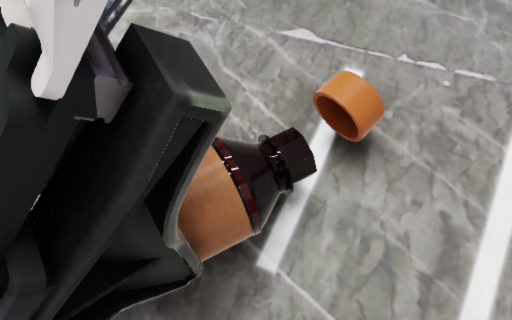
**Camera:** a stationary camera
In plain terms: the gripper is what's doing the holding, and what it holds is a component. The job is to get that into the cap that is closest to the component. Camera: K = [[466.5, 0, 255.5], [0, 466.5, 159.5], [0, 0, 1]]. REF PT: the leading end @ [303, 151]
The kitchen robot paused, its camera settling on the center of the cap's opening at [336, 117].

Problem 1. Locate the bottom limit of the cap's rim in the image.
[356, 137]
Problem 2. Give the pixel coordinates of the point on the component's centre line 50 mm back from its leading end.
[196, 202]
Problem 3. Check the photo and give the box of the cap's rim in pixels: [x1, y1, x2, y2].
[316, 95, 358, 138]
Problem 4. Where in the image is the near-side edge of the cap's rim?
[344, 109]
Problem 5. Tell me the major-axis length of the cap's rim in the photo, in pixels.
57 px
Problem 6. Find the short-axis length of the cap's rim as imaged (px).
21 px
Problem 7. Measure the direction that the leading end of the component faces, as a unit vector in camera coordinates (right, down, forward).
[0.88, -0.42, 0.22]
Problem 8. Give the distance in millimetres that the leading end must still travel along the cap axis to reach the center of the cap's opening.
21 mm
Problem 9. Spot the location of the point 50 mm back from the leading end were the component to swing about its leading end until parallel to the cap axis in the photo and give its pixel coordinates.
[217, 233]
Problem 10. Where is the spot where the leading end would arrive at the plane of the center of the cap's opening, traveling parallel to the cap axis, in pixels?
[336, 119]
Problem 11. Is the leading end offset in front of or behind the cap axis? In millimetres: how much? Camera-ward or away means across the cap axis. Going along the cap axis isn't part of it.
behind, 2 mm
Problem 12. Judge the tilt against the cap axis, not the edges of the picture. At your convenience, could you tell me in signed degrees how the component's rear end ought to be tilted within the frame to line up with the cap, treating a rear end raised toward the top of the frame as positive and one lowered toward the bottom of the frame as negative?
-17°
